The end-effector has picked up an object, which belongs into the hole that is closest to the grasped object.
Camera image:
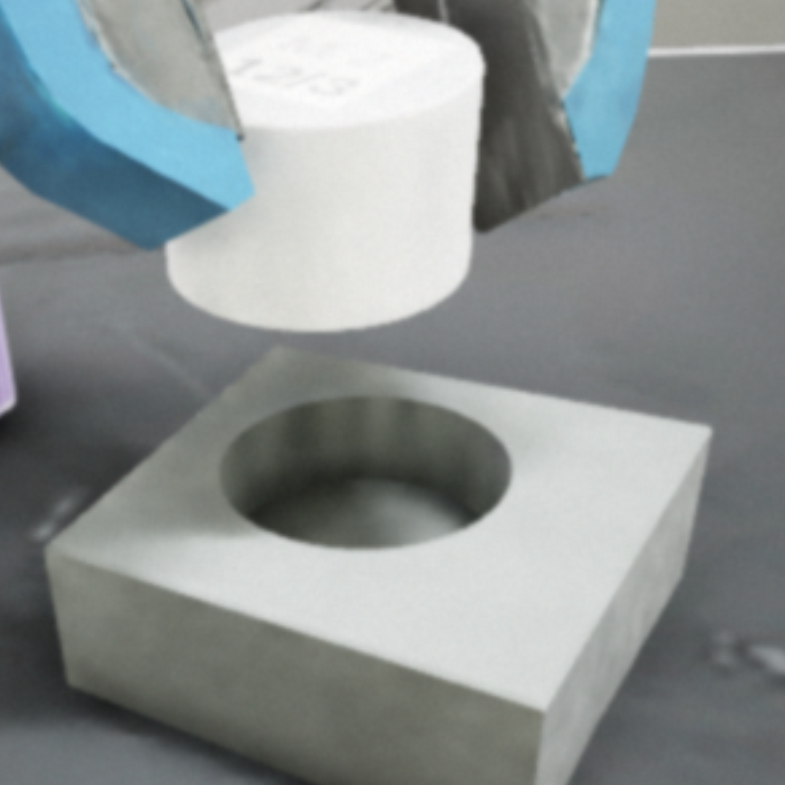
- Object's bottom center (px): (315, 259)
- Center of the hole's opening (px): (361, 466)
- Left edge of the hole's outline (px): (217, 469)
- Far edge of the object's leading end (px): (317, 195)
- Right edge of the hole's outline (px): (512, 462)
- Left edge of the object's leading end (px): (168, 264)
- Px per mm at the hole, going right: 6.7
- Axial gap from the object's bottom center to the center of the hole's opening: 3.24 cm
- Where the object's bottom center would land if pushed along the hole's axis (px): (318, 458)

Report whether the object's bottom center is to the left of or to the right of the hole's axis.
Left

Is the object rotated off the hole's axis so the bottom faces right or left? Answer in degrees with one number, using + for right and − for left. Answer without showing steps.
-1

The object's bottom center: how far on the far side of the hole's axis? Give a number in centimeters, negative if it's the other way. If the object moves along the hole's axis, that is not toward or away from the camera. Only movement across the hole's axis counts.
+0.26

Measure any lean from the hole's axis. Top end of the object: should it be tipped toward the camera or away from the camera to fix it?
away

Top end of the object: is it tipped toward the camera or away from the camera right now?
toward
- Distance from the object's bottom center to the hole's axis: 0.70 cm
